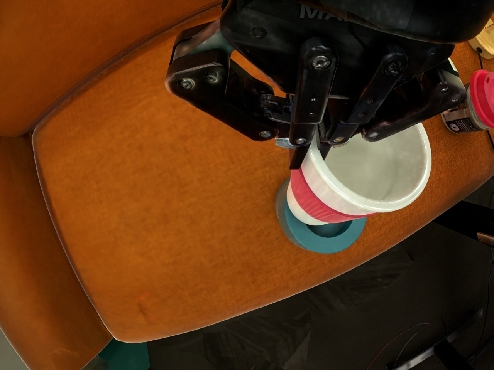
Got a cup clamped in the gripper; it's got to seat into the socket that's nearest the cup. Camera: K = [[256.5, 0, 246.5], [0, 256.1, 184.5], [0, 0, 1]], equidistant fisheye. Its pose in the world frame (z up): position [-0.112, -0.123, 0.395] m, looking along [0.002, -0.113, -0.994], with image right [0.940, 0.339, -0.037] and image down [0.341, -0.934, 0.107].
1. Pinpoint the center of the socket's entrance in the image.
[329, 208]
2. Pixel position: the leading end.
[315, 196]
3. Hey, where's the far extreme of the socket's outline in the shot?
[353, 199]
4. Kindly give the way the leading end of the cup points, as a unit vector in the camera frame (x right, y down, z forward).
[0.01, 0.27, 0.96]
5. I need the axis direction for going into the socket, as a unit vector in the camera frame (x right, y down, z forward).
[-0.07, 0.18, 0.98]
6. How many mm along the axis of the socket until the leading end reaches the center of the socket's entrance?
Can't tell exactly from this far: roughly 0 to 18 mm. A closer look would settle it.
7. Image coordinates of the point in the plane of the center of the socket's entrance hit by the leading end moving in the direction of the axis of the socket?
[313, 197]
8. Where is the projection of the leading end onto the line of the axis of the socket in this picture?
[331, 207]
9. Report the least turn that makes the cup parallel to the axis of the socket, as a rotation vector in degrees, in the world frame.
[4, 6, -2]
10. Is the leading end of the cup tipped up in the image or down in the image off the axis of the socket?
Down
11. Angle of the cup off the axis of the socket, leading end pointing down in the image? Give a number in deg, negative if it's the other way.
6
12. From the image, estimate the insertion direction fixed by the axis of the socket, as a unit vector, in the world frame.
[0.00, -0.30, -0.95]
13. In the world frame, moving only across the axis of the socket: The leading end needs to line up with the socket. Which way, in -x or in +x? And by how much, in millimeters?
23.1 mm +x
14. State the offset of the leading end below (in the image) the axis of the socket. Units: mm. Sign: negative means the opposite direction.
-18.4
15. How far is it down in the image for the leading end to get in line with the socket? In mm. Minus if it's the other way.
18.4
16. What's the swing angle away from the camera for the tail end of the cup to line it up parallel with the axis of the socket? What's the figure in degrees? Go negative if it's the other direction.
3
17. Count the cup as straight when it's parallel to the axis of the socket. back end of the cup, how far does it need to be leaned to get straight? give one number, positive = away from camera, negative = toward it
+3°
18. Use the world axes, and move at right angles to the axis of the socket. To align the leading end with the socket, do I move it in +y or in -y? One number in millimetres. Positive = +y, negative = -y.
-5.6
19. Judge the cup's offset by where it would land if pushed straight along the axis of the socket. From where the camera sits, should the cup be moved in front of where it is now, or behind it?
behind
